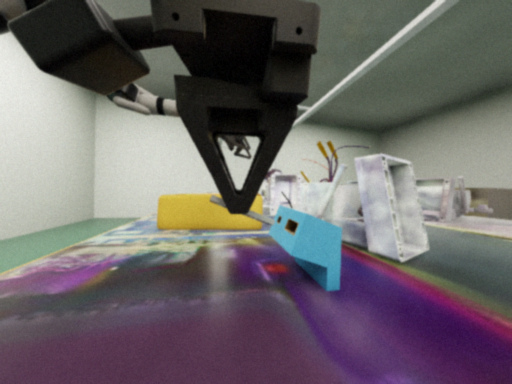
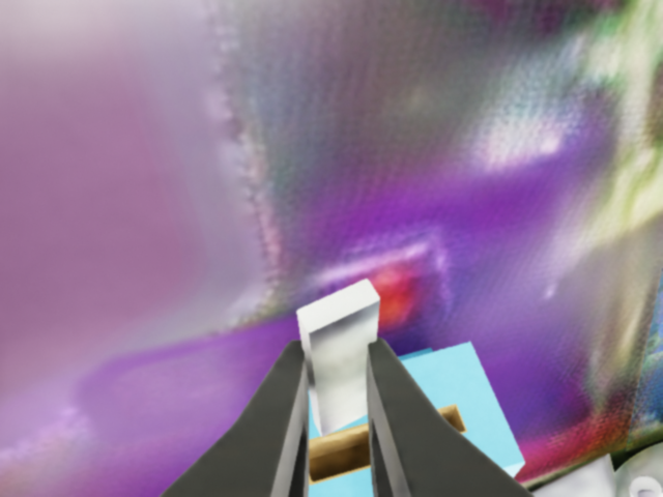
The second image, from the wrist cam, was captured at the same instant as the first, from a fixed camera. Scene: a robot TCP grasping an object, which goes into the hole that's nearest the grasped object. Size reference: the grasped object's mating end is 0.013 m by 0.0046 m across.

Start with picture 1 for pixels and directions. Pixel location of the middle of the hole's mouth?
(291, 226)
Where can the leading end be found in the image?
(271, 222)
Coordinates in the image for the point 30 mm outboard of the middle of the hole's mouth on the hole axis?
(260, 214)
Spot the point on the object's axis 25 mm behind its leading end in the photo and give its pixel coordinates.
(245, 212)
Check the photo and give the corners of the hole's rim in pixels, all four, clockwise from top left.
(288, 219), (298, 223), (293, 234), (284, 229)
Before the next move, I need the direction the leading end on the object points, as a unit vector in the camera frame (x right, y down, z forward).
[0.90, 0.39, 0.20]
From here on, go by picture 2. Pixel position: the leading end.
(342, 416)
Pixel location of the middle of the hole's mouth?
(341, 452)
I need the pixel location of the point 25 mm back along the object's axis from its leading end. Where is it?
(341, 375)
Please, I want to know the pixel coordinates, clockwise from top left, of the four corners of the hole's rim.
(301, 443), (369, 424), (381, 461), (311, 482)
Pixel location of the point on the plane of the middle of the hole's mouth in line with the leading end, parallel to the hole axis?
(343, 439)
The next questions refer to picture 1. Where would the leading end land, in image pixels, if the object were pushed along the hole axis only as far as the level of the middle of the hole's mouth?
(289, 229)
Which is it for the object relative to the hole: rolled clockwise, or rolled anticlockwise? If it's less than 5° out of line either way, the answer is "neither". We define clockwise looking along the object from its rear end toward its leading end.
anticlockwise
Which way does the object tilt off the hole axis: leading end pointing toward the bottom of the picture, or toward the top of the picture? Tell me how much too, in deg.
1° down
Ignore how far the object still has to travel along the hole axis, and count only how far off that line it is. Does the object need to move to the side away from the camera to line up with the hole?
No
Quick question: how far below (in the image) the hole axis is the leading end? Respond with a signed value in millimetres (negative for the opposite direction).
3
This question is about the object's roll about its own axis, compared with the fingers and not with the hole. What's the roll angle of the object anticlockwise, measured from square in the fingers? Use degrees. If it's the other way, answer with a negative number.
26
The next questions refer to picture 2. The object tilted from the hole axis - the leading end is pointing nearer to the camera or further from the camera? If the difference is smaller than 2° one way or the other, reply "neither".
neither
